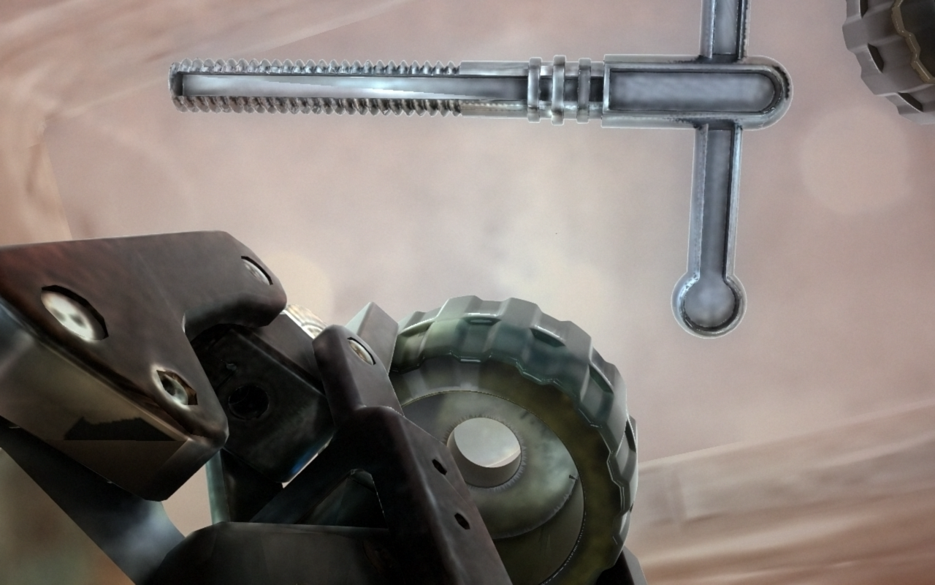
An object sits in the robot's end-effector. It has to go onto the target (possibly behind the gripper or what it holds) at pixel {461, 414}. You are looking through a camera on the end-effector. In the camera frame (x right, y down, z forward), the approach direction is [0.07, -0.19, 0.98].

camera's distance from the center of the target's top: 20.1 cm
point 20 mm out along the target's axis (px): (453, 446)

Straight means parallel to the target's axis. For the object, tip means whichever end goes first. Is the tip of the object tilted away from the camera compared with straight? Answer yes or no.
no

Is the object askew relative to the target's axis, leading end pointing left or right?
right

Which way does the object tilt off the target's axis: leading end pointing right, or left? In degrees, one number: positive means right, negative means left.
4
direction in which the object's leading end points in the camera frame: [0.16, -0.26, 0.95]
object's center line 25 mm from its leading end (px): (471, 488)
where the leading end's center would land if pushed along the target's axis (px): (491, 423)
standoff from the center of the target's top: 5.8 mm

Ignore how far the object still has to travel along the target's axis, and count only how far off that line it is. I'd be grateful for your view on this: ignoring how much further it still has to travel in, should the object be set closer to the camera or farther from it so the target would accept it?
closer

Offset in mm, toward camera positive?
-0.8 mm
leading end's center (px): (490, 432)
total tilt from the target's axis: 7 degrees
